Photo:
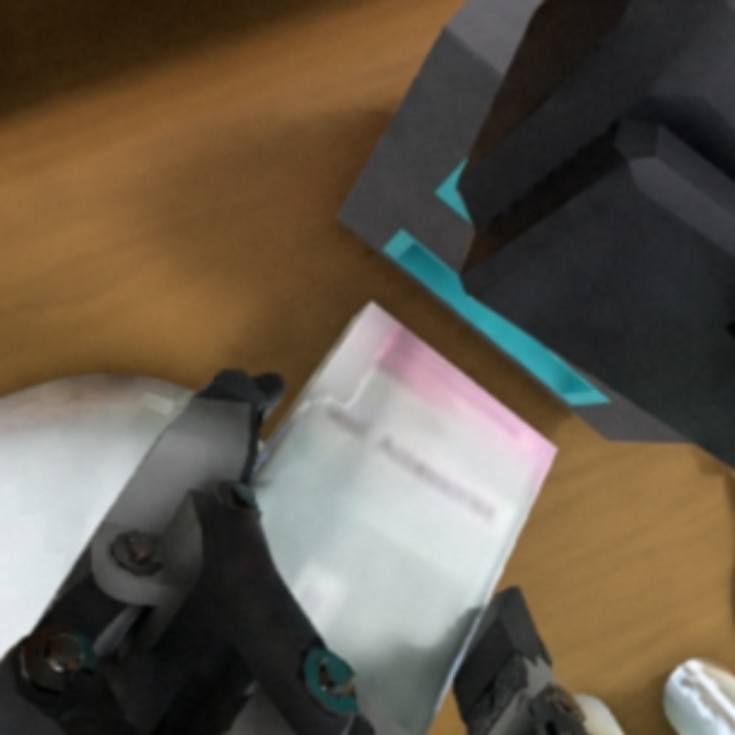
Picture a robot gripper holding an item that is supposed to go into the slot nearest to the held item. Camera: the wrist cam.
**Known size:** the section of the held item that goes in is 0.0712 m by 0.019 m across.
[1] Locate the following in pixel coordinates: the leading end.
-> [452, 380]
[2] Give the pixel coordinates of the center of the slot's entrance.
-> [492, 322]
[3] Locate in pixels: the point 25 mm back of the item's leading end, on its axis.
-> [410, 450]
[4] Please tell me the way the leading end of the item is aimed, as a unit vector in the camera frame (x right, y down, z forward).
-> [0.53, -0.71, 0.46]
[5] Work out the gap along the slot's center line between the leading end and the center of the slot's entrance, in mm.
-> 22.7
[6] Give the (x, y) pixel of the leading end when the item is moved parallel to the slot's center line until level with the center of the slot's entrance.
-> [490, 324]
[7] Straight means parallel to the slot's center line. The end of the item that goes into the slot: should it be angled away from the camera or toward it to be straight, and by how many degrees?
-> Toward the camera, 6°
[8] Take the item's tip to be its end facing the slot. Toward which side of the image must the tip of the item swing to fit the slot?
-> Right
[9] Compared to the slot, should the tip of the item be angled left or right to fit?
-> Right.
